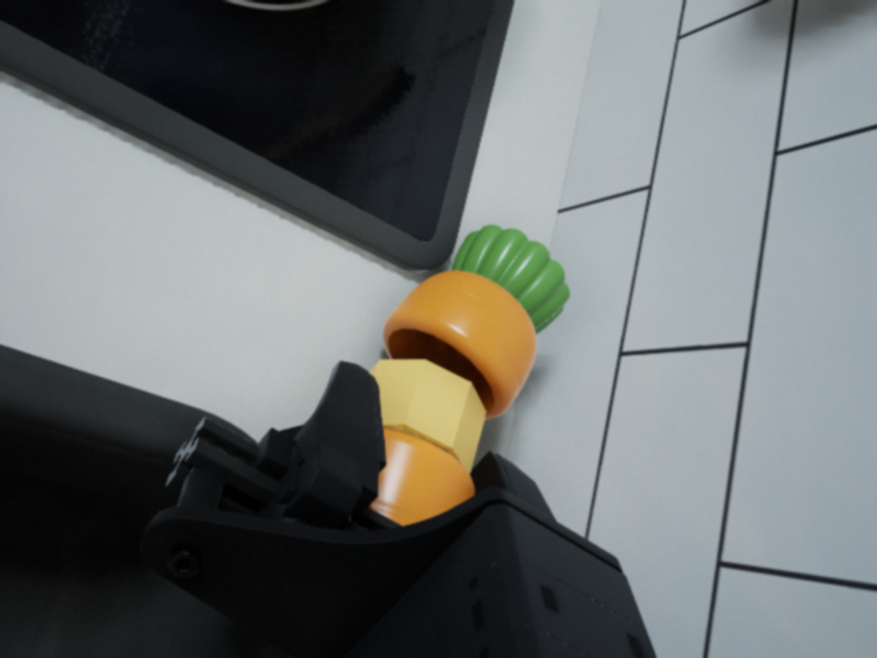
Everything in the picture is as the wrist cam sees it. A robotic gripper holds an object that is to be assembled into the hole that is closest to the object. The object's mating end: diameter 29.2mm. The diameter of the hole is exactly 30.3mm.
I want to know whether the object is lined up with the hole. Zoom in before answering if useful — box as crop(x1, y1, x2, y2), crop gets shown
crop(270, 290, 550, 570)
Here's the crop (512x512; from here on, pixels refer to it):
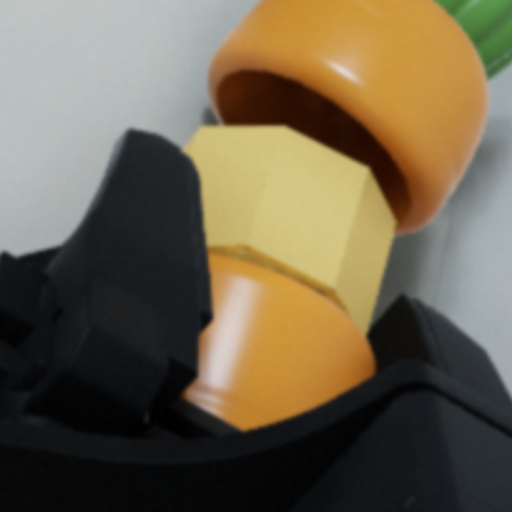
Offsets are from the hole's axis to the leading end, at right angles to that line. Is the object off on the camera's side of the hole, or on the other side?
the other side
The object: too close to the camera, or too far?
Too far
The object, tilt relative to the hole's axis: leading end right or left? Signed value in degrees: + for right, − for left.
-16
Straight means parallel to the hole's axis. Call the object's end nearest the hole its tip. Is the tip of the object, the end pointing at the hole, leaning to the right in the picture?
No
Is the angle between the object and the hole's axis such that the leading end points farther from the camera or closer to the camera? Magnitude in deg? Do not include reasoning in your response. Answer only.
Farther, 9°
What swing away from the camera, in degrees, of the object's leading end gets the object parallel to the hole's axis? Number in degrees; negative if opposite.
-9
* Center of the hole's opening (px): [311, 151]
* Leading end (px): [281, 193]
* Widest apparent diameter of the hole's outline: 232 px
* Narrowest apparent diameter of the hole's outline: 100 px
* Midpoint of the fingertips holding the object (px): [248, 311]
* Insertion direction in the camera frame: [0.54, -0.70, 0.47]
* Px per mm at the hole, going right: 7.6
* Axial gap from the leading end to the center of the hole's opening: 5.6 mm
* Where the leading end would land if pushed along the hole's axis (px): [304, 162]
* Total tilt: 18°
